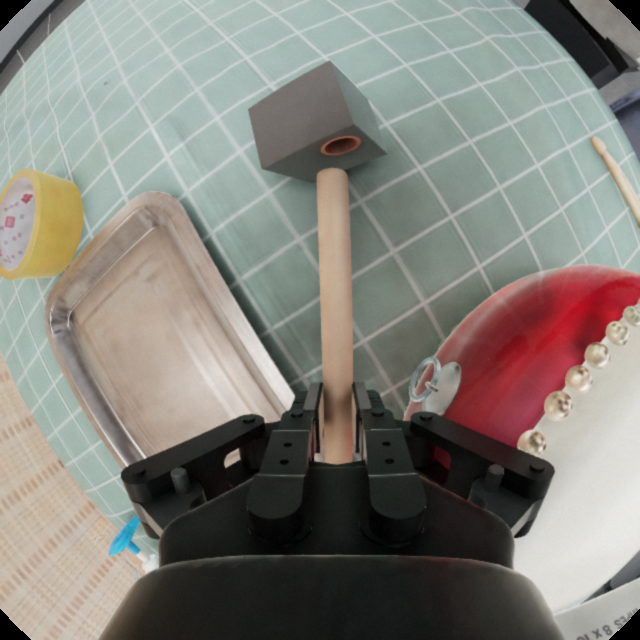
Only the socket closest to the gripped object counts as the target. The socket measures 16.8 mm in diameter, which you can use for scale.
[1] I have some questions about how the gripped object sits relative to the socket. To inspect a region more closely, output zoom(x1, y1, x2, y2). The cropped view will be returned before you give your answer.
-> zoom(210, 120, 390, 300)
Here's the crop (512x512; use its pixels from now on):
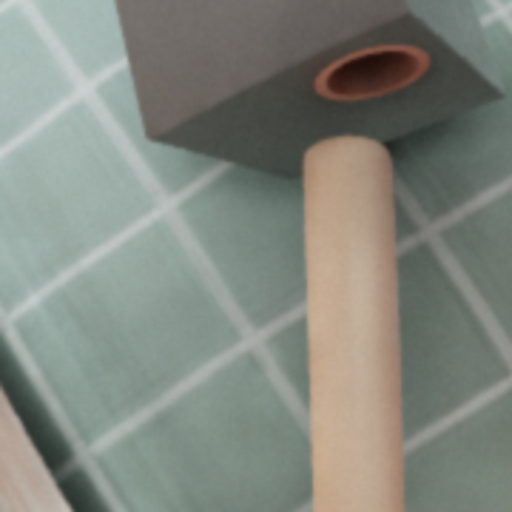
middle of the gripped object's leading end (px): (346, 146)
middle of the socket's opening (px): (372, 74)
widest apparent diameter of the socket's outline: 95 px
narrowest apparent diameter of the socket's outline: 38 px
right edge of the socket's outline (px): (418, 62)
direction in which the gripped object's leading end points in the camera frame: [-0.03, -0.99, -0.13]
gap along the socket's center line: 10.7 mm
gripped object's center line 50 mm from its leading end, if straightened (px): (418, 413)
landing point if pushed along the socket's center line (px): (331, 95)
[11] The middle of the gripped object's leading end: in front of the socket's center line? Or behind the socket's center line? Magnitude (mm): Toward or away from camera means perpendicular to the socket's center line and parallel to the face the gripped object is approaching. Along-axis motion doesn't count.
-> behind, 4.4 mm
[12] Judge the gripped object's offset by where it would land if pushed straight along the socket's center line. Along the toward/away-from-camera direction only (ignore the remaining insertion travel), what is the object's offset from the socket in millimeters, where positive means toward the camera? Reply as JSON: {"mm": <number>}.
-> {"mm": -4.4}
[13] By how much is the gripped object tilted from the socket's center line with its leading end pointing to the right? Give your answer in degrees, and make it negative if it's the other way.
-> 12
